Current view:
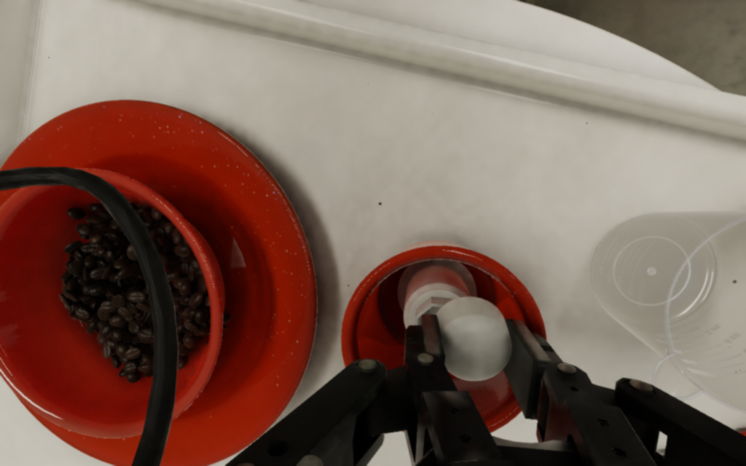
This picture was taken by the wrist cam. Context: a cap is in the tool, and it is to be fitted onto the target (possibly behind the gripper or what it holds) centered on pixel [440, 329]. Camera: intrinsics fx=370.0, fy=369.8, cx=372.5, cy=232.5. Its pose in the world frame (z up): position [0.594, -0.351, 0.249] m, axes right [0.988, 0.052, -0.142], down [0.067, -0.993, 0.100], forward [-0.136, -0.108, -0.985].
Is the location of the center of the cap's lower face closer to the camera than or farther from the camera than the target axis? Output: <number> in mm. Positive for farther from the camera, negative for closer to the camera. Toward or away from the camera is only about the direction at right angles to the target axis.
-2.8
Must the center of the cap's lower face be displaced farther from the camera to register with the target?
Yes
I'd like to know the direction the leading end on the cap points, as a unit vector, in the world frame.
[-0.06, 0.15, -0.99]
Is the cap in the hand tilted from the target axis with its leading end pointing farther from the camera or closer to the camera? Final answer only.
Closer
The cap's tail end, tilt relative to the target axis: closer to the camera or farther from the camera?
Farther
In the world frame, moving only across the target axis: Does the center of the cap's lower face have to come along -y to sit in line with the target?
Yes
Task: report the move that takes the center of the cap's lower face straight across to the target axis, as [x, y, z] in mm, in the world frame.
[-10.8, -5.9, 0.0]
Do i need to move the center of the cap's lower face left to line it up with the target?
Yes
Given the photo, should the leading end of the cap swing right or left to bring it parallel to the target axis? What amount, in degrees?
1° right
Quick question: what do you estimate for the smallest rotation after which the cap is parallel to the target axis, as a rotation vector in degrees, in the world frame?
[-8, -4, 0]
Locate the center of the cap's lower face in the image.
(468,330)
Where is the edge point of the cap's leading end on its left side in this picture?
(431,336)
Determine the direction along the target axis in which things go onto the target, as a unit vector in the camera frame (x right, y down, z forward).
[0.14, -0.10, 0.98]
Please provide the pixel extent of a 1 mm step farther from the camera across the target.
2.0
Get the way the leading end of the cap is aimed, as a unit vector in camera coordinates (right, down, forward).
[0.09, -0.25, 0.96]
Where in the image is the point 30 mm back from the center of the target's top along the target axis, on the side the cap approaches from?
(443,356)
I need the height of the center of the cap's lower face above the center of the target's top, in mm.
14.4
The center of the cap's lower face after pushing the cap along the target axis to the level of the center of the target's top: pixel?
(464,319)
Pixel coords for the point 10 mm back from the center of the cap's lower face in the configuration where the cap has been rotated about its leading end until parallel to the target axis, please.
(471,339)
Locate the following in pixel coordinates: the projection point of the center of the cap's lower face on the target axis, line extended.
(442,341)
